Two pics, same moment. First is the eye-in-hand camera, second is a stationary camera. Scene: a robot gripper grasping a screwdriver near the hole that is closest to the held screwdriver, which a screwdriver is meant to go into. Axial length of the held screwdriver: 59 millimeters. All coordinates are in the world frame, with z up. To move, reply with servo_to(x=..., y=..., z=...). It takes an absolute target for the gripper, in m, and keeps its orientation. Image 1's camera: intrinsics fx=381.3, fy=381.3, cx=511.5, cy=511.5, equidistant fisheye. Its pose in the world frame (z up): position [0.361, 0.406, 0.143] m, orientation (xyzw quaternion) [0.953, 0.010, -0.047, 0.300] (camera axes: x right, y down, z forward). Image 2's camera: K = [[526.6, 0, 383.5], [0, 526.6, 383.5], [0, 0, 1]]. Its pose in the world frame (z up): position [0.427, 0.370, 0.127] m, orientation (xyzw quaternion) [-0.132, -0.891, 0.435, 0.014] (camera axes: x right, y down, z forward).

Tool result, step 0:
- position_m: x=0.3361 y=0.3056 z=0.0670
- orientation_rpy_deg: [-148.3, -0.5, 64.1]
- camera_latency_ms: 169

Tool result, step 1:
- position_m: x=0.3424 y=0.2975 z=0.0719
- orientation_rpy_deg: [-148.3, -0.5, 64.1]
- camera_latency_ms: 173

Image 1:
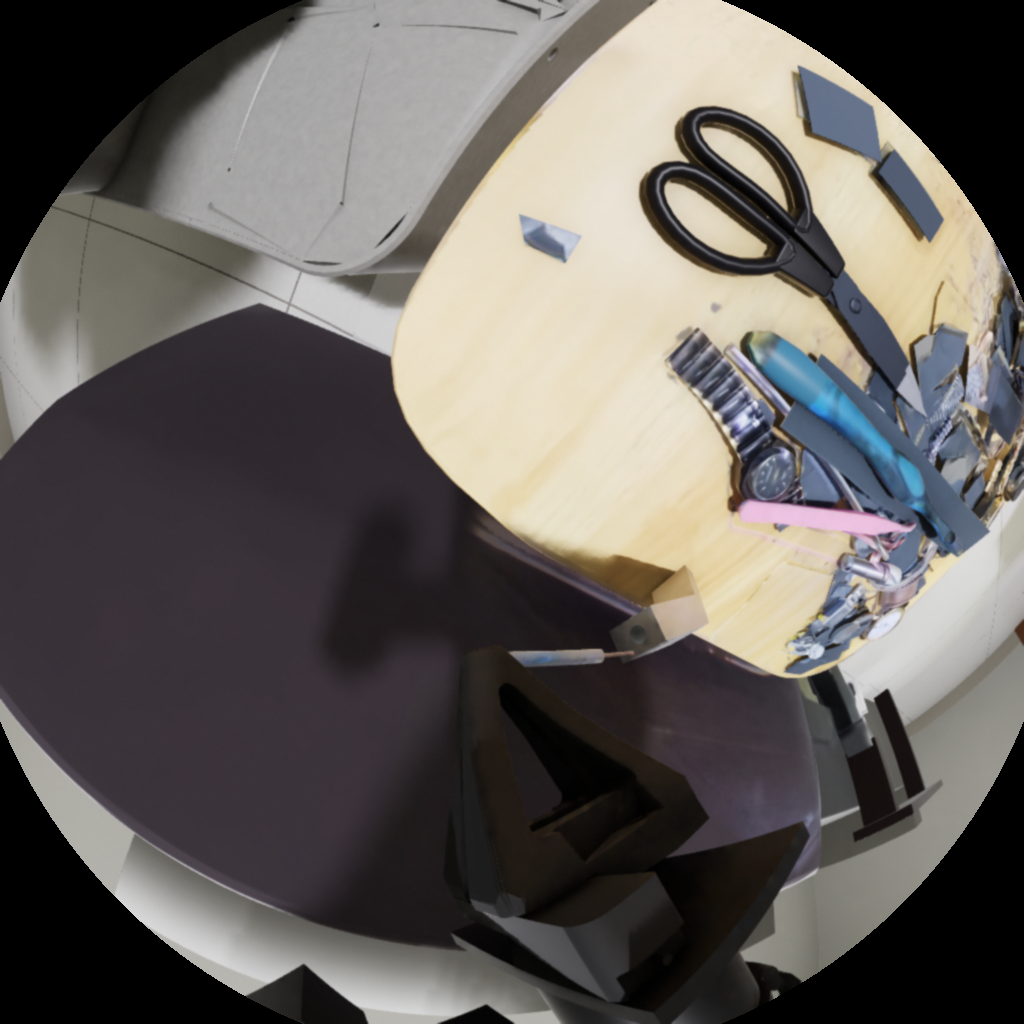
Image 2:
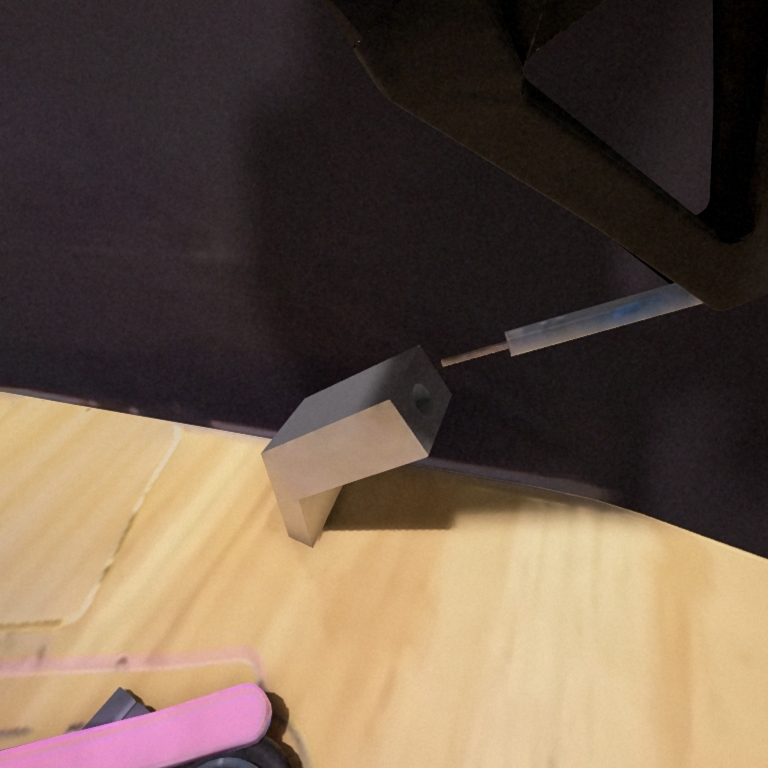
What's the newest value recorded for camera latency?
173 ms

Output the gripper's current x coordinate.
0.3424

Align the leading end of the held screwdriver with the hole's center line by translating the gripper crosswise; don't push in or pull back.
servo_to(x=0.3391, y=0.2990, z=0.0659)

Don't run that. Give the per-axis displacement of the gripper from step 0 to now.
x=0.0063 y=-0.0081 z=0.0049

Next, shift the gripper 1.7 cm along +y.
servo_to(x=0.3424, y=0.3145, z=0.0719)
